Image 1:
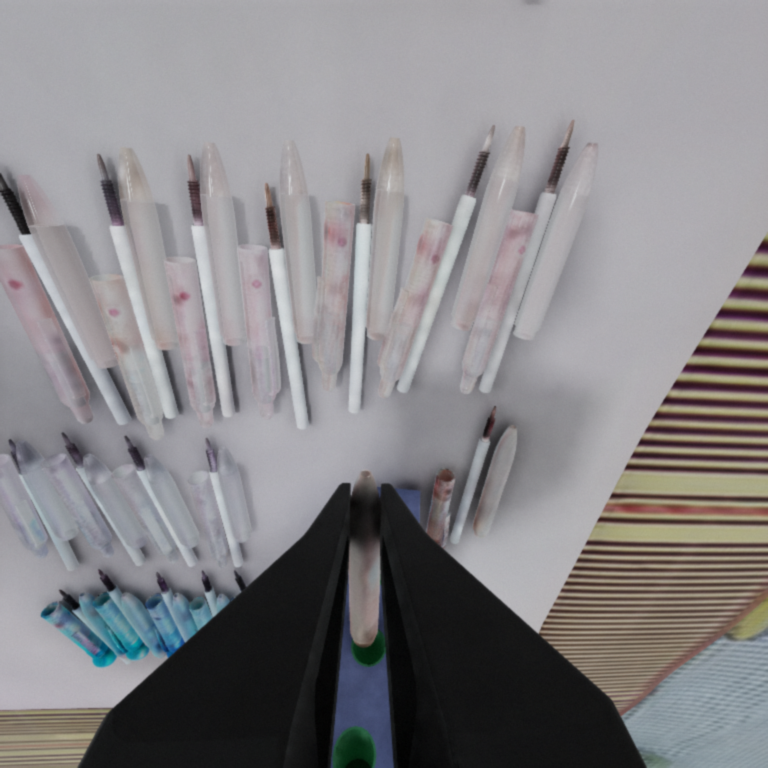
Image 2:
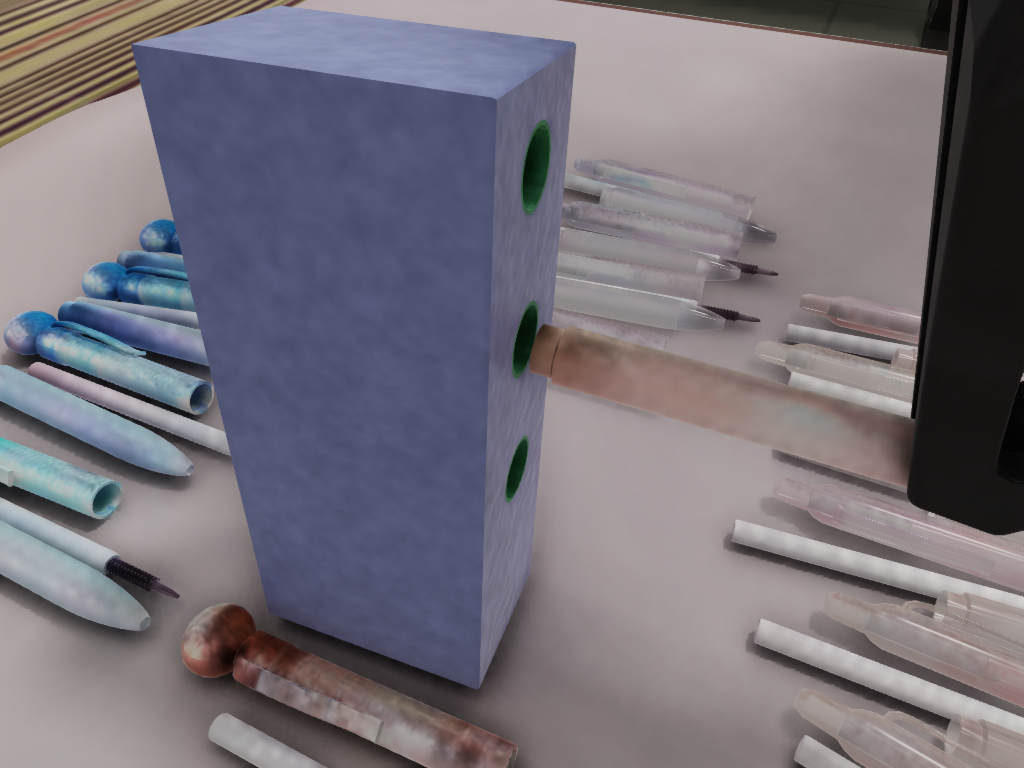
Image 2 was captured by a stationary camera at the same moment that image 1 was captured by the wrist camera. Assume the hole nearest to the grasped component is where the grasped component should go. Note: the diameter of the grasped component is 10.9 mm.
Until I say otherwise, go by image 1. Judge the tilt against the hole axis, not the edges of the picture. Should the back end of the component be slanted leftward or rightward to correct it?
It should be slanted leftward.
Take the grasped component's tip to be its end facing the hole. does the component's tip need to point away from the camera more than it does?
yes
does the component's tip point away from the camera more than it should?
no
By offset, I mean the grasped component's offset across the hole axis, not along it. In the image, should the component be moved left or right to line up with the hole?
Right
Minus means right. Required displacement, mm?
-1.8 mm
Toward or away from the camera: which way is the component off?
Away from the camera
